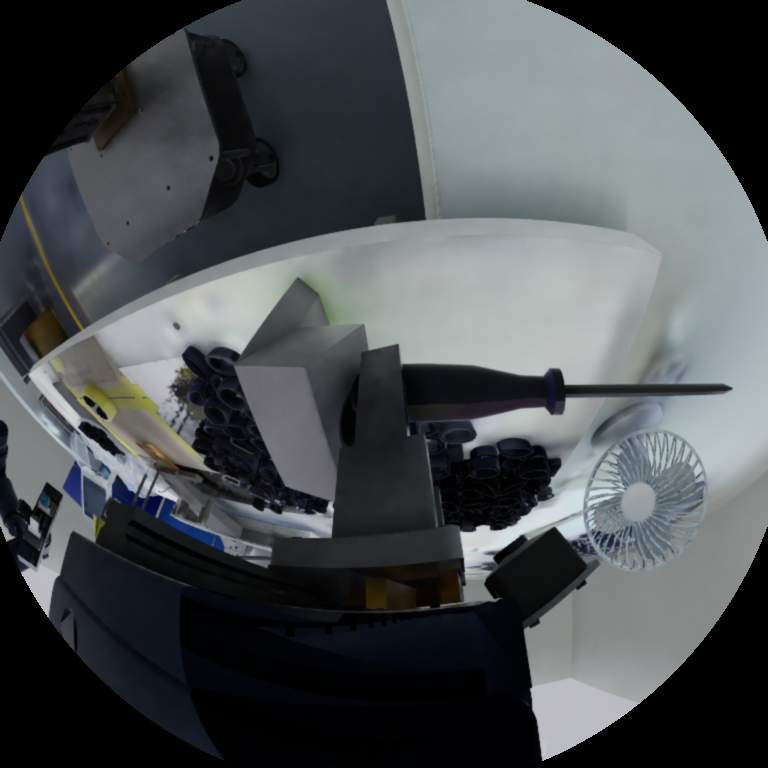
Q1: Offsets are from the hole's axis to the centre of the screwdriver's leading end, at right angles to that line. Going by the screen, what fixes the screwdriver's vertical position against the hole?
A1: Bring it lower

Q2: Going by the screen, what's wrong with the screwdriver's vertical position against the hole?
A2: It's high

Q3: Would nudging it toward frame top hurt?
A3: Yes

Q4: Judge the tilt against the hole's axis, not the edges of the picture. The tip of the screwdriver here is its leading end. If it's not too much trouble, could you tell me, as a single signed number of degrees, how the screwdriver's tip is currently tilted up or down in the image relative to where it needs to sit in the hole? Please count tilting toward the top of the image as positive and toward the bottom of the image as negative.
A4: -3°

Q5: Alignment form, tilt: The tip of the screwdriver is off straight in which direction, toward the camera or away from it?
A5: The tip is off straight by 2° away from the camera.
